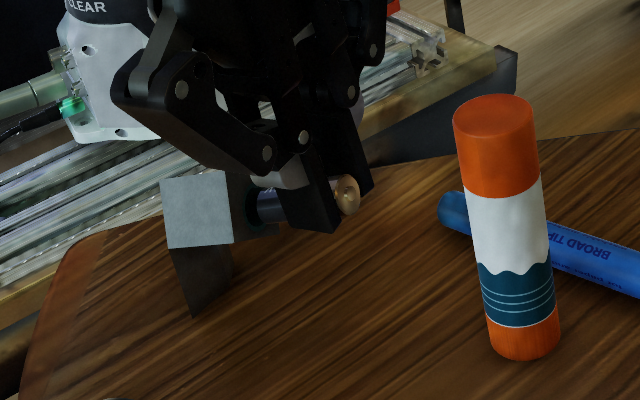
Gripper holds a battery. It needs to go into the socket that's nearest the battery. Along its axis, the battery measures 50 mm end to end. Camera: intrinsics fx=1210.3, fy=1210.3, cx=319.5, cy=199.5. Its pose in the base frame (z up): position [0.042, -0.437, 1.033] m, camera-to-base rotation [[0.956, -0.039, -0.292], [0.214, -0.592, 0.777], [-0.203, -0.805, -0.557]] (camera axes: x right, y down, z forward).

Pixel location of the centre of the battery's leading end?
(267, 205)

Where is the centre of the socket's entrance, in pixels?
(256, 206)

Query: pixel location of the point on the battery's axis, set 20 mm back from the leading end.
(299, 200)

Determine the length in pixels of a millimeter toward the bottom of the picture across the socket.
2.4

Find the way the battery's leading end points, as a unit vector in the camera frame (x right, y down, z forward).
[-0.67, 0.10, 0.74]

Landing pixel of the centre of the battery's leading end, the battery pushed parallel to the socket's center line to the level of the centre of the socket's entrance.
(255, 206)

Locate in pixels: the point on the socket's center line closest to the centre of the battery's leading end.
(267, 205)

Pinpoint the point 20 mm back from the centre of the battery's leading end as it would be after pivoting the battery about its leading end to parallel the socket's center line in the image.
(304, 201)

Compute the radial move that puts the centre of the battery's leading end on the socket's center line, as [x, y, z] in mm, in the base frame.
[0.1, 0.2, -0.2]

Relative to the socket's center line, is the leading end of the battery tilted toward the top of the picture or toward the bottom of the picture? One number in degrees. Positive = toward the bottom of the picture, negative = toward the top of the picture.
1

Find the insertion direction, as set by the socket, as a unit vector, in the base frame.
[-0.92, 0.28, -0.27]

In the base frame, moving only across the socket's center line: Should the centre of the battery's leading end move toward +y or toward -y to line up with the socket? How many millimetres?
0.2 mm +y

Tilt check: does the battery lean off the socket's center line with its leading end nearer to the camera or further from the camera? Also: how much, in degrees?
8 degrees further
